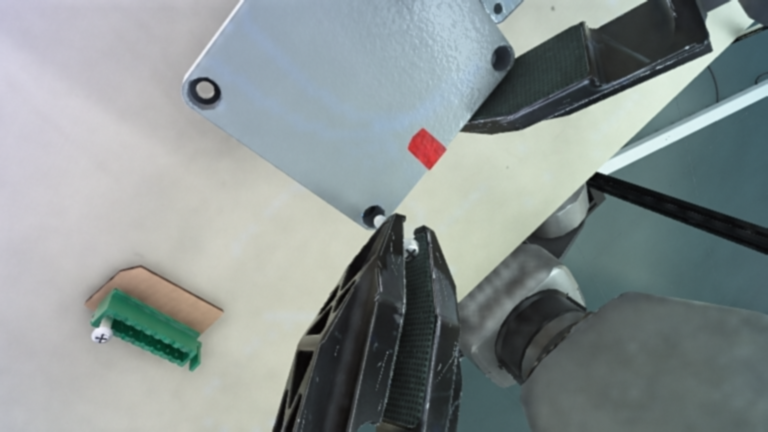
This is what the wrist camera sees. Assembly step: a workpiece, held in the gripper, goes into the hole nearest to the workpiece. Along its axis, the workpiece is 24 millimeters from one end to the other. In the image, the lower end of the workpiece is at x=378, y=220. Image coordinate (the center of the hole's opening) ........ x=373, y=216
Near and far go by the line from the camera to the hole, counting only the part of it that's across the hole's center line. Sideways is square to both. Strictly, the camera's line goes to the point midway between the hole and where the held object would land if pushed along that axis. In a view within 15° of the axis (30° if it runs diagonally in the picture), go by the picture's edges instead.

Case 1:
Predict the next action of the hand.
Shift the workpiece 0.17 cm to the far side. Then push it straight in.
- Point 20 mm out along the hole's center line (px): x=397, y=241
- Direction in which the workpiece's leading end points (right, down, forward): [-0.38, -0.38, 0.84]
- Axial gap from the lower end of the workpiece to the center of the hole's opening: 0.65 cm
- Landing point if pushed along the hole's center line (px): x=371, y=212
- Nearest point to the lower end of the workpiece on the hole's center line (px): x=380, y=224
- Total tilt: 1°
